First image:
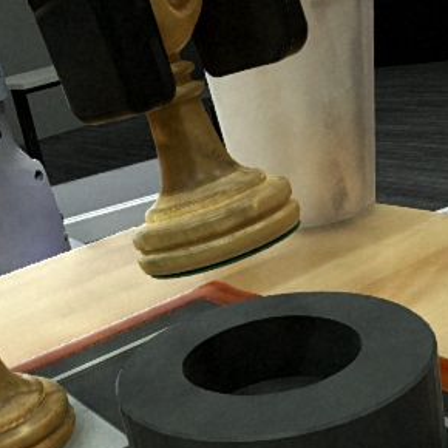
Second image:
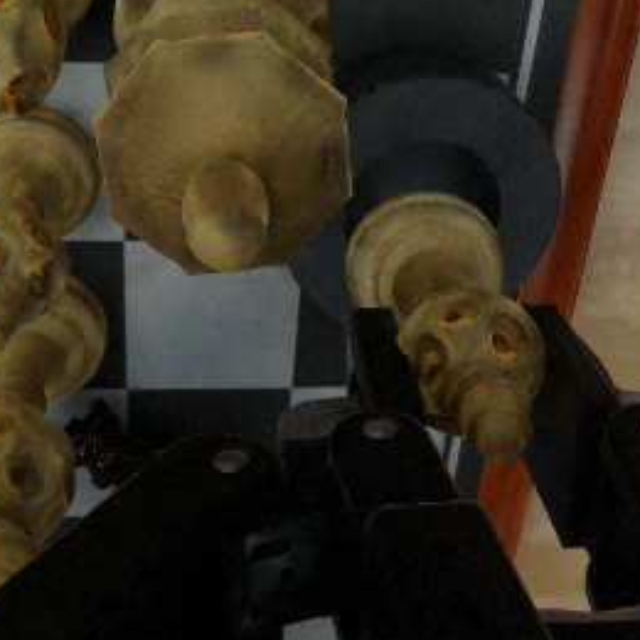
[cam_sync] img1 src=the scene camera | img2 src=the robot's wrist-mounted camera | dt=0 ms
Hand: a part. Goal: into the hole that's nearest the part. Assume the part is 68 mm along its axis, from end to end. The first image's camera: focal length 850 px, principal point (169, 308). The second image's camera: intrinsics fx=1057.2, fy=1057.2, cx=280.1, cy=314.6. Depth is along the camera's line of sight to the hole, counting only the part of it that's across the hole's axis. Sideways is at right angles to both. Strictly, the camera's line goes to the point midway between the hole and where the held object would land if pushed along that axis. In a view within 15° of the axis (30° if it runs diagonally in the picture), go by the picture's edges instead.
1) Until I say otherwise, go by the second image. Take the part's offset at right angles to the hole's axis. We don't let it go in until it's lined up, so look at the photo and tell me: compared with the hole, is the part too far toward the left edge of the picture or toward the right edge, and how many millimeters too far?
Toward the left edge, 4 mm
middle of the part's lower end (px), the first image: (222, 247)
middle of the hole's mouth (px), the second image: (421, 215)
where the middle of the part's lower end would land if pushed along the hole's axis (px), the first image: (244, 362)
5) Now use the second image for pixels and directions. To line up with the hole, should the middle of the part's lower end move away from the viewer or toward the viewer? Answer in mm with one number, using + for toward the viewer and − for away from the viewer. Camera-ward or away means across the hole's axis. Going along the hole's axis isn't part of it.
-4
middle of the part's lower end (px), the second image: (420, 263)
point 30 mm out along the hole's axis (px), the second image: (458, 289)
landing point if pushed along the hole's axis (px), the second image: (396, 210)
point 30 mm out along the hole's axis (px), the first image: (242, 195)
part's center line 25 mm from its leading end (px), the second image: (445, 315)
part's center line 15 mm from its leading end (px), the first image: (193, 165)
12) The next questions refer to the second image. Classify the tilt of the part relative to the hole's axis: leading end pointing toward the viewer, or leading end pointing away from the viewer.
away
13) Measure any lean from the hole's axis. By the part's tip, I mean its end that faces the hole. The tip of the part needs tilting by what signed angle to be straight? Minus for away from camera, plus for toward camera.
+10°
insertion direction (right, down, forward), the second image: [-0.11, -0.52, 0.85]
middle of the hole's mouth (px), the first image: (270, 352)
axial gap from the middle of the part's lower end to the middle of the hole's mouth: 22 mm
